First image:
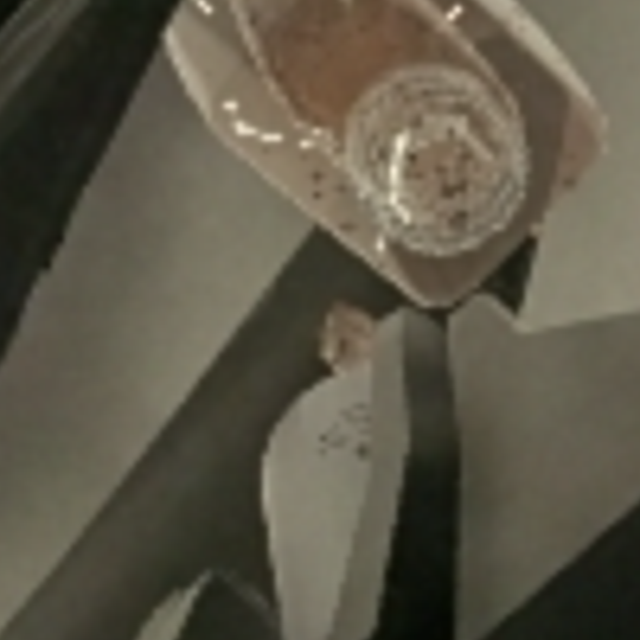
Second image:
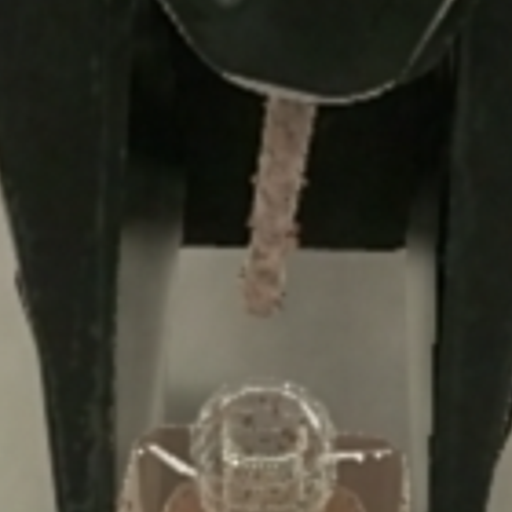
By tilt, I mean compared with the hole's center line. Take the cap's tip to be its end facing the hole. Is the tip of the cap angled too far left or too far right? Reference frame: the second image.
Too far left
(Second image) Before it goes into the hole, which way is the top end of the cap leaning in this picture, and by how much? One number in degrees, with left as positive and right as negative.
-8°
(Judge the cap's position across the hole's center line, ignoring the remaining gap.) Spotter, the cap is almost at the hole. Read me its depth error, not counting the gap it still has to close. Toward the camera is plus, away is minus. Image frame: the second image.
-11.9 mm
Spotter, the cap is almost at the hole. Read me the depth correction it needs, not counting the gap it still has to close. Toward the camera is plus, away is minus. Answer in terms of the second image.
+11.9 mm
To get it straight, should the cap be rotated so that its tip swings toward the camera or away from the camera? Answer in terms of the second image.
Away from the camera
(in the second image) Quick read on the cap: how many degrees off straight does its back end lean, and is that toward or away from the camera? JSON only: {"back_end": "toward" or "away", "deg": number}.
{"back_end": "away", "deg": 3}
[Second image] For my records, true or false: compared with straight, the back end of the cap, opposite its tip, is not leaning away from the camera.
False
